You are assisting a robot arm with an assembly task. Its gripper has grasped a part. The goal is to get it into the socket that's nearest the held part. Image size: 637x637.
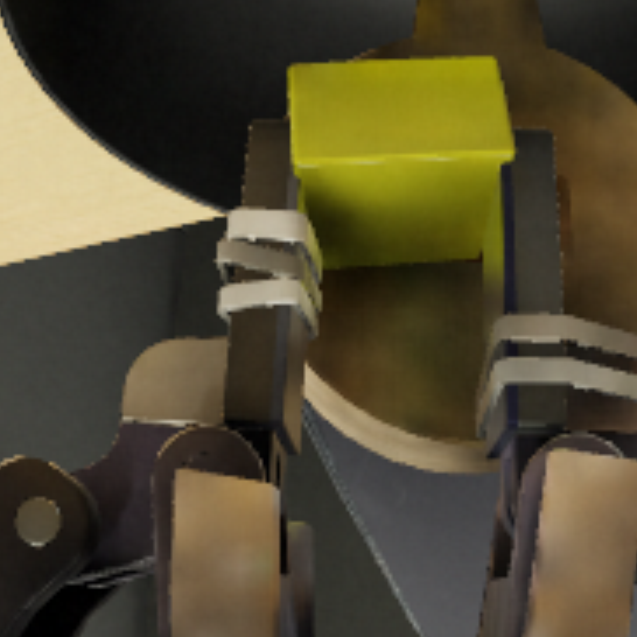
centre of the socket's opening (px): (485, 215)
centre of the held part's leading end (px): (385, 220)
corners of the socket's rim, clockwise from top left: (398, 165), (568, 176), (574, 267), (396, 258)
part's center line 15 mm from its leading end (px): (392, 168)
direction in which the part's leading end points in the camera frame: [-0.07, 0.44, 0.90]
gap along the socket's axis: 2.0 mm
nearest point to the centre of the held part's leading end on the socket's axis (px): (487, 210)
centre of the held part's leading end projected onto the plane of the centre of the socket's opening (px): (384, 226)
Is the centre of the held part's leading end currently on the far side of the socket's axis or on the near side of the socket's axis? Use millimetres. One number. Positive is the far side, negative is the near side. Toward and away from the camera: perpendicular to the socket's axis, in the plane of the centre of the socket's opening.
-6.1
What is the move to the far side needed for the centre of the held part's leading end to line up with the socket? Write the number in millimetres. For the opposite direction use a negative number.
6.1
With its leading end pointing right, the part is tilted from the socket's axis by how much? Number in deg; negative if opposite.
1
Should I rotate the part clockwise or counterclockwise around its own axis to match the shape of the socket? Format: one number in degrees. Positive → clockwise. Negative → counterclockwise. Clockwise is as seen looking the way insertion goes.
7
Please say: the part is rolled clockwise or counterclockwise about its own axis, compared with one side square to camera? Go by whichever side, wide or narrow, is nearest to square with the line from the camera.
counterclockwise
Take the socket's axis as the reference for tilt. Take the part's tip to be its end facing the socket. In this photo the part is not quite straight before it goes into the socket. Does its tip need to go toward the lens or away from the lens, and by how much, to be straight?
Away from the lens, 2°
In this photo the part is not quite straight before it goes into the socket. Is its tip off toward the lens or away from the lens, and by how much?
Toward the lens, 2°
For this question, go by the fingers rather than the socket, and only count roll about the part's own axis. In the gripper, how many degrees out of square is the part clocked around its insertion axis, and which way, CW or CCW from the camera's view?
7° CCW
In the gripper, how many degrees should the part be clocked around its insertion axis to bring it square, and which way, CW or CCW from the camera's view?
7° CW
